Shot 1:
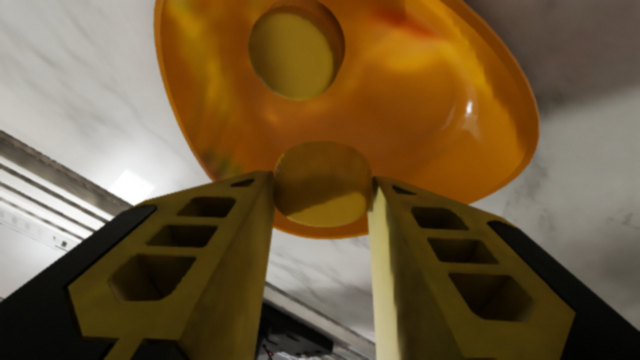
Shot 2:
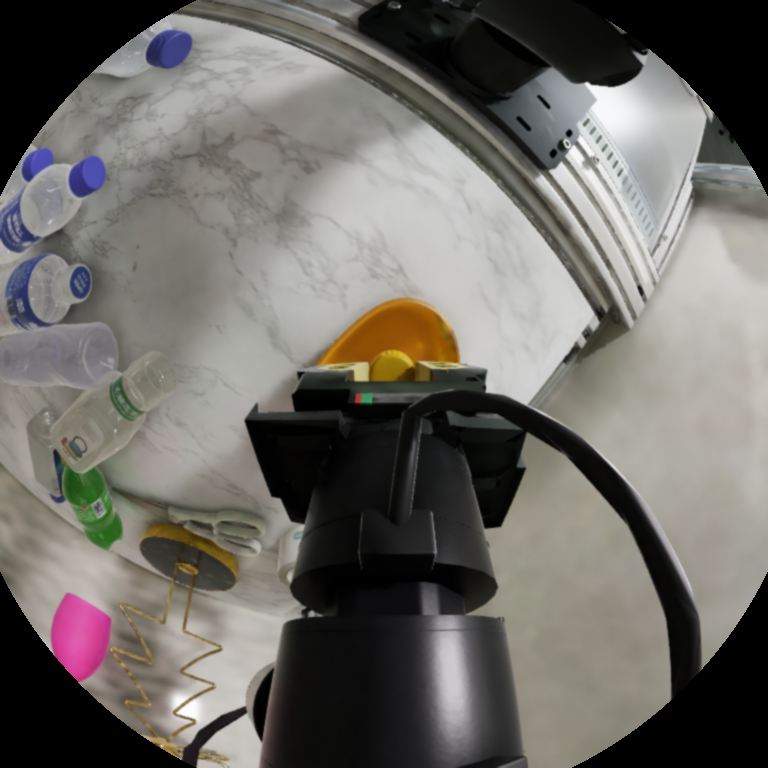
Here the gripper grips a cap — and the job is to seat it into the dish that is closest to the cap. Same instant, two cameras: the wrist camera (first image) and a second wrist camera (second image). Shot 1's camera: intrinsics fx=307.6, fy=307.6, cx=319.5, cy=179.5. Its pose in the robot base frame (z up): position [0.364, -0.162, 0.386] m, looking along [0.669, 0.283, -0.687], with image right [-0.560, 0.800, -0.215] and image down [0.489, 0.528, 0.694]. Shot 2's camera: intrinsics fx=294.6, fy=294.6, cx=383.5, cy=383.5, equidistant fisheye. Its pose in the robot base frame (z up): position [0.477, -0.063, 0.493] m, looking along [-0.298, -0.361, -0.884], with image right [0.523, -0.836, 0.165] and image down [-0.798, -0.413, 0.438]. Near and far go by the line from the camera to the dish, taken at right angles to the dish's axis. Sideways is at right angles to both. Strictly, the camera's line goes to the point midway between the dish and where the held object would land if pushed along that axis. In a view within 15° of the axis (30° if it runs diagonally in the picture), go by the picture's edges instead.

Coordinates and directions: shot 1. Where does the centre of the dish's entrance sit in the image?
(325, 140)

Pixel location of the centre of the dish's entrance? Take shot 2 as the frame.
(391, 379)

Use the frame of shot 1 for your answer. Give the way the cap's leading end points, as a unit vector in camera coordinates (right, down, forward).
[0.04, -0.81, 0.59]

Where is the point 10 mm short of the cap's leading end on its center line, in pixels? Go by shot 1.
(322, 199)

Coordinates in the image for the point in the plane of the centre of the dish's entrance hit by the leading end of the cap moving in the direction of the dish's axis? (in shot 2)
(390, 368)

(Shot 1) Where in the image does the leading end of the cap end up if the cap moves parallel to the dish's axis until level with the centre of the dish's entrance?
(327, 160)

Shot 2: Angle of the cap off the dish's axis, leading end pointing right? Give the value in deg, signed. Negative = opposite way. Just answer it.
6.7

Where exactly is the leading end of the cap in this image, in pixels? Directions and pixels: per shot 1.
(323, 173)

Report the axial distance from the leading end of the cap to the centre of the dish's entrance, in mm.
6.0

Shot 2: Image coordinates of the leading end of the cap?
(391, 372)

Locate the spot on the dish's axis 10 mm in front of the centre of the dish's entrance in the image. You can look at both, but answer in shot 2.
(394, 386)

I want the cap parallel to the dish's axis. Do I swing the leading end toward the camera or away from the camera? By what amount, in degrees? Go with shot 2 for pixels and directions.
11.7° toward

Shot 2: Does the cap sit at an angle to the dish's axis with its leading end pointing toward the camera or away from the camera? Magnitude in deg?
11.7° away

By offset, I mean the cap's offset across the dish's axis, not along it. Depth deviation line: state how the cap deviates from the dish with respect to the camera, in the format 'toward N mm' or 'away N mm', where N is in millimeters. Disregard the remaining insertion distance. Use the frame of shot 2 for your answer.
toward 8.1 mm

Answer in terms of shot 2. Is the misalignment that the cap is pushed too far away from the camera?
No

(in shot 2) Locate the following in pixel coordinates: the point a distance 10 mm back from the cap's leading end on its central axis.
(391, 376)
